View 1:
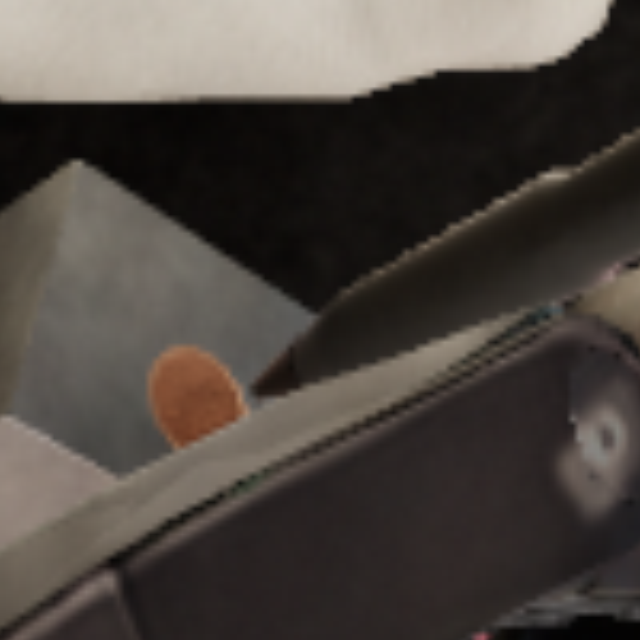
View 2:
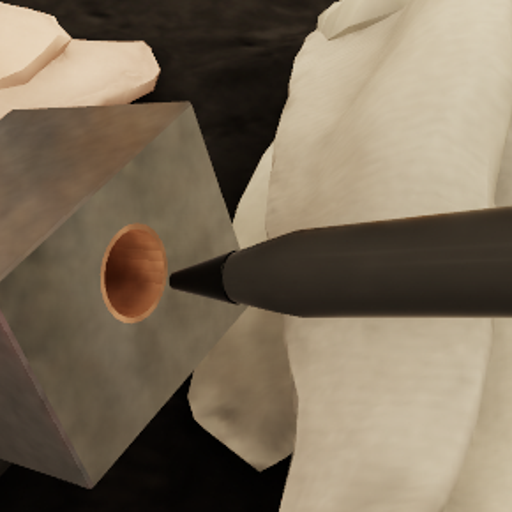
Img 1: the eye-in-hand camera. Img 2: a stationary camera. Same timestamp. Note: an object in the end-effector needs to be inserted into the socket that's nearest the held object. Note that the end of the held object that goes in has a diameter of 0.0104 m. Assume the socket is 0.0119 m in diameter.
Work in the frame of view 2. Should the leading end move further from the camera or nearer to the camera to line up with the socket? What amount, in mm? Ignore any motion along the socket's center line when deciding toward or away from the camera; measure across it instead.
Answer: 2 mm further

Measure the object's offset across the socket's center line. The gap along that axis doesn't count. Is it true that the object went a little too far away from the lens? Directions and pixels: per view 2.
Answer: No

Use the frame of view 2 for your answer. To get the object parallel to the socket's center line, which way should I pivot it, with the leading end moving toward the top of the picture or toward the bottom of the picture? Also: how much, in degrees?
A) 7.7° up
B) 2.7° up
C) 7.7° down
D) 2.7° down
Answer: A

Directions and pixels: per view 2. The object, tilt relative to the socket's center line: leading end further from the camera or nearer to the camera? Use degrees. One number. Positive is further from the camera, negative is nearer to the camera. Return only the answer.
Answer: 1.1
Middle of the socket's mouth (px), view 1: x=198, y=404
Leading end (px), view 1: x=259, y=391
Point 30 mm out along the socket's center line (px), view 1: x=391, y=298
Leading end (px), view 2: x=174, y=281
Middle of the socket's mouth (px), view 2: x=135, y=273
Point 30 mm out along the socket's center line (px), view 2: x=330, y=296
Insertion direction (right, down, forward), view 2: [-0.71, -0.16, 0.68]
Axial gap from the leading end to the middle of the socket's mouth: 8 mm
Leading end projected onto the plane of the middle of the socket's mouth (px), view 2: x=125, y=275
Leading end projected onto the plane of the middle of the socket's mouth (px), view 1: x=208, y=418
